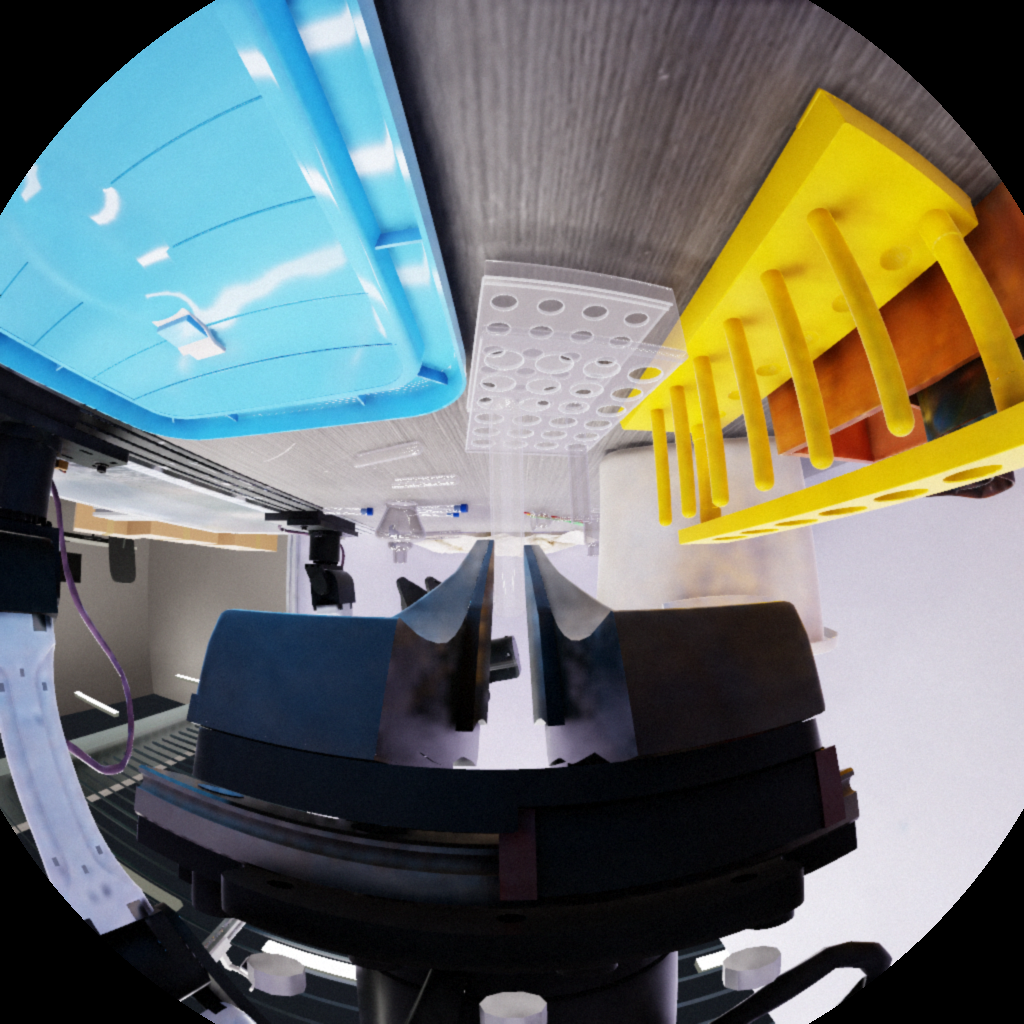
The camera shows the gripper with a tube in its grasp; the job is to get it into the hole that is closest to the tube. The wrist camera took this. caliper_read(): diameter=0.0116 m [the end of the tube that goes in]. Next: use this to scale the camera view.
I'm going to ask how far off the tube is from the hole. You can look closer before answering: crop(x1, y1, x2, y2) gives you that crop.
crop(420, 340, 610, 530)
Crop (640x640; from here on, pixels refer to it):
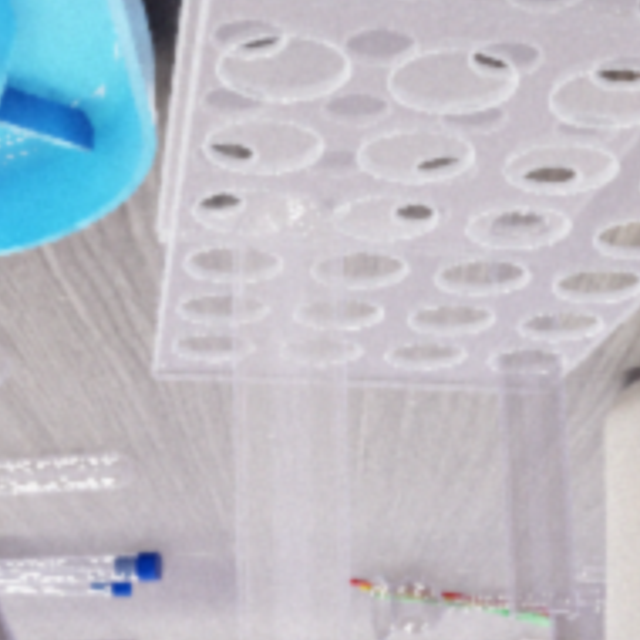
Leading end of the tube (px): (286, 190)
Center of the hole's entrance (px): (284, 70)
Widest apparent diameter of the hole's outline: 127 px
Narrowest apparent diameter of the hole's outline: 62 px
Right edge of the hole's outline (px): (348, 70)
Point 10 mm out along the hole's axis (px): (284, 152)
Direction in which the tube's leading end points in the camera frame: [-0.02, -0.99, -0.10]
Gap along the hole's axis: 0.0137 m
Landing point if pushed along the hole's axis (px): (286, 78)
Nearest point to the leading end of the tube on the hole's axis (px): (284, 183)
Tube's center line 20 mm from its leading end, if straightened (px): (287, 370)
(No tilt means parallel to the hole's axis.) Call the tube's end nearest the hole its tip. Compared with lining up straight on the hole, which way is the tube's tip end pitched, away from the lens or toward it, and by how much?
Toward the lens, 15°
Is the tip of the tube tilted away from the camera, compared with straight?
No
